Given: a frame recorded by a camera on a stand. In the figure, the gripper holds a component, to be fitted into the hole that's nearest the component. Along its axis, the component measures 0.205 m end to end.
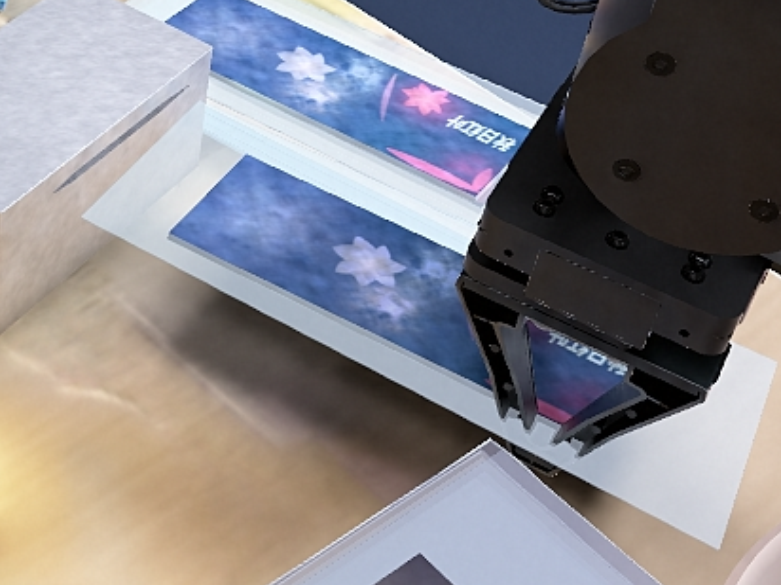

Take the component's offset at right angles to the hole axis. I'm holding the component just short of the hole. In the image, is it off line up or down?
down
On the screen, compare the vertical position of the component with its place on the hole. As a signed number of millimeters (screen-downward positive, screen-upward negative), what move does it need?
-2.8 mm
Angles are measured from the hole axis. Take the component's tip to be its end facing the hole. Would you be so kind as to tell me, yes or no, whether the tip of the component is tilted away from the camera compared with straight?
No
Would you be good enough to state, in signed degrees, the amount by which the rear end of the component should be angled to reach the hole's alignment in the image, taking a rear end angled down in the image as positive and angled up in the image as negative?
+2.1°
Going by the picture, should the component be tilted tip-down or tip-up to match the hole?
tip-up
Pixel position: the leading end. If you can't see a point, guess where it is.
(141,155)
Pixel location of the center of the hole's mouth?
(124,136)
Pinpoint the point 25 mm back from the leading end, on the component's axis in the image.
(207,187)
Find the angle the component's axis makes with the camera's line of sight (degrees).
70.6
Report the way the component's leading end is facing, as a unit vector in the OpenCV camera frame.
[-0.83, -0.39, 0.39]
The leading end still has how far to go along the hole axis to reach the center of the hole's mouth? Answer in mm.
9.8 mm
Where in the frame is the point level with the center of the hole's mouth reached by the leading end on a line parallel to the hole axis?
(118,142)
